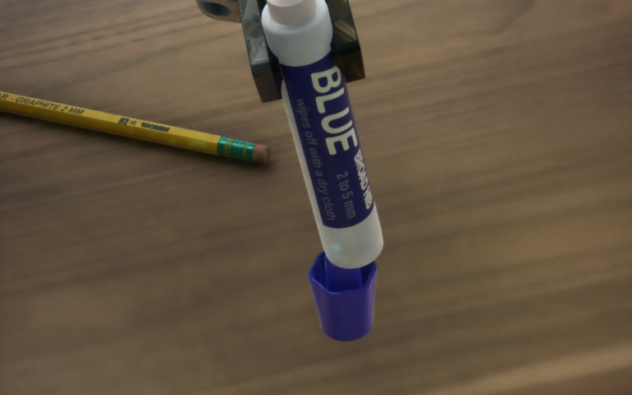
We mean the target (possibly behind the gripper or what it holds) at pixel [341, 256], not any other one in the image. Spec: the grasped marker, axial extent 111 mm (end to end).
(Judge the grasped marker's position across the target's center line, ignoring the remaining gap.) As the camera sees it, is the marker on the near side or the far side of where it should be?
the far side
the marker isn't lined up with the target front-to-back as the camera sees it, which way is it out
back, away from the camera
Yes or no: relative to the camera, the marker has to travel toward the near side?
Yes
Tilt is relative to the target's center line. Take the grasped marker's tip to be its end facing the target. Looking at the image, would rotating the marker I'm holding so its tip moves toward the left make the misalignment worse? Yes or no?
No
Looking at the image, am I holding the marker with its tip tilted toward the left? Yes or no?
No
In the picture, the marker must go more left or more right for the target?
More left
